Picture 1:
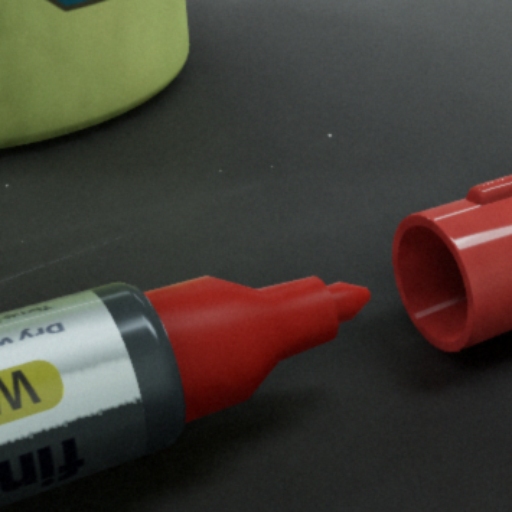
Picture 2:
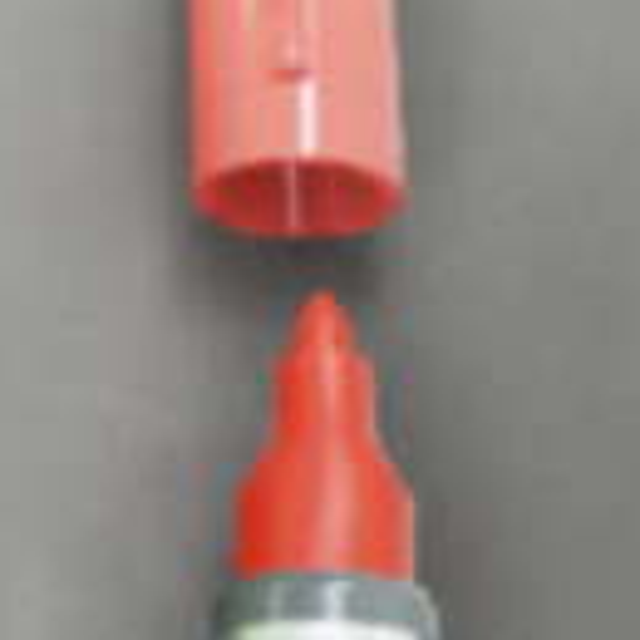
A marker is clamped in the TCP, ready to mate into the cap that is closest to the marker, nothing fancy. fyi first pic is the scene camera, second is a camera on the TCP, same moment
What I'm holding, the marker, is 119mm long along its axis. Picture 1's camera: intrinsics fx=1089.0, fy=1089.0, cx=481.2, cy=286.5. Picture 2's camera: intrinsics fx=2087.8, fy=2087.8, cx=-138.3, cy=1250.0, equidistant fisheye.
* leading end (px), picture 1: [369, 293]
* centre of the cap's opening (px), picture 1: [430, 284]
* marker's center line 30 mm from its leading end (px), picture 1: [117, 372]
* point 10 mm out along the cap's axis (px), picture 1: [361, 308]
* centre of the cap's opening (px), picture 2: [297, 199]
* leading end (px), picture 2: [321, 293]
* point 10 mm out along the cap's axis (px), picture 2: [300, 306]
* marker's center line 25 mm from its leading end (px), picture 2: [324, 580]
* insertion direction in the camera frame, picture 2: [0.02, -1.00, -0.09]
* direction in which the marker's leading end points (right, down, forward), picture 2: [0.03, -1.00, -0.07]
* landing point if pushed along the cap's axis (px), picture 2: [318, 188]
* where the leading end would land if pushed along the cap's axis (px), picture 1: [437, 269]
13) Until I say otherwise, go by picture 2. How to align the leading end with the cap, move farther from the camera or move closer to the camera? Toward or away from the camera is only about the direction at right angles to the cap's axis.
farther
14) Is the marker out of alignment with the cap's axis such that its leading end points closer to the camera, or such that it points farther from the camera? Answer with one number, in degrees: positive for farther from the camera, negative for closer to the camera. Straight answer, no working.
1
